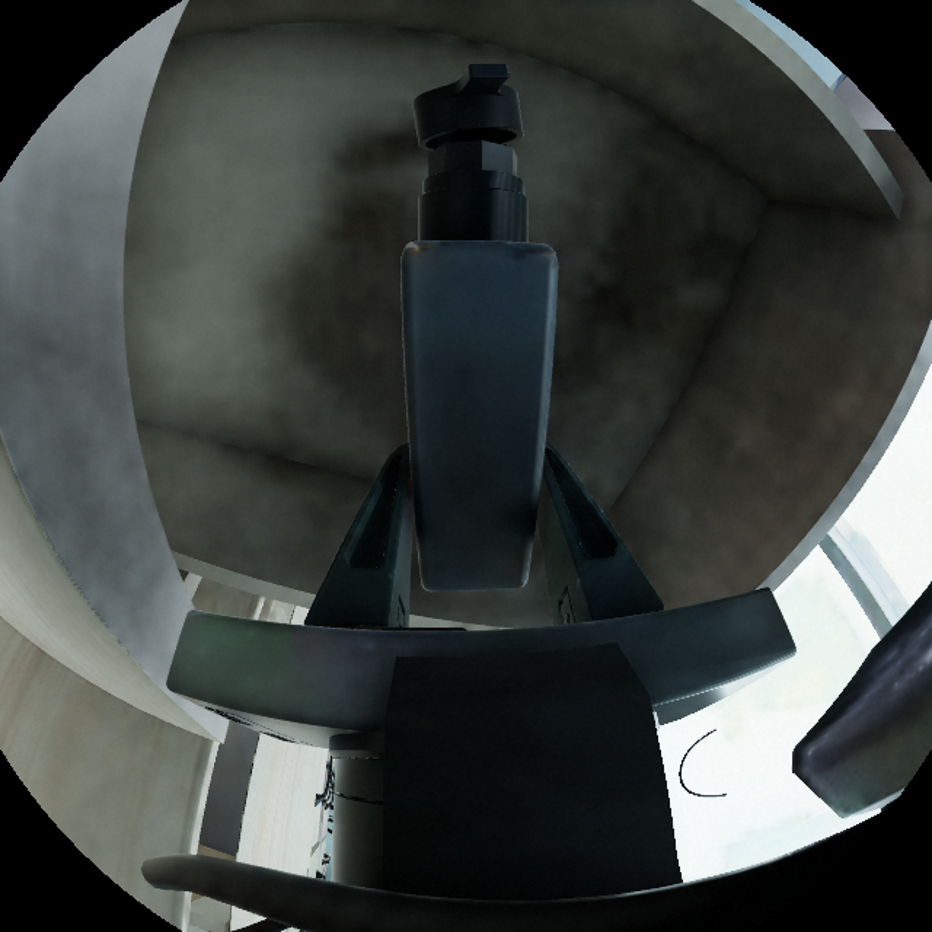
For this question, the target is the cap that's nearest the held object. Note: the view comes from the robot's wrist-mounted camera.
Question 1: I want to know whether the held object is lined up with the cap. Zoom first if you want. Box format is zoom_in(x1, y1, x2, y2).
zoom_in(250, 50, 630, 430)
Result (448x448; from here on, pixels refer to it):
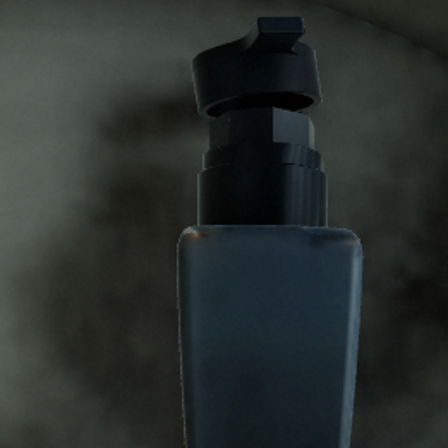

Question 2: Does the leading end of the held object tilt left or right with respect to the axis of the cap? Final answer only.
right

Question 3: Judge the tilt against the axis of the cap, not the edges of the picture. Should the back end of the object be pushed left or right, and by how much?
Right, 7°

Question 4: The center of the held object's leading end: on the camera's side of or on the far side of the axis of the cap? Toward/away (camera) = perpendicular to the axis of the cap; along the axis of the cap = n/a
camera's side

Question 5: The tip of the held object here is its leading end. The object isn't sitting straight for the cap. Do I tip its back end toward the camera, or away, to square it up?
Away

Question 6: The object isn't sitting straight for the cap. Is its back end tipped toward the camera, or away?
Toward

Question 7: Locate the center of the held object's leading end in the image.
(263, 123)

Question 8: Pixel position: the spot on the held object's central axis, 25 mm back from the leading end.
(262, 217)

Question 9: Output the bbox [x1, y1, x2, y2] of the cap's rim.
[207, 92, 314, 118]

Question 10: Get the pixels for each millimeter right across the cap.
4.1

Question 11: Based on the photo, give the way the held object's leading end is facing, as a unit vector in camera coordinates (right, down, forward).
[0.00, -0.88, -0.48]

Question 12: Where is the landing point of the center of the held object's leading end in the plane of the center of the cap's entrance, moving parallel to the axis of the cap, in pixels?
(260, 102)
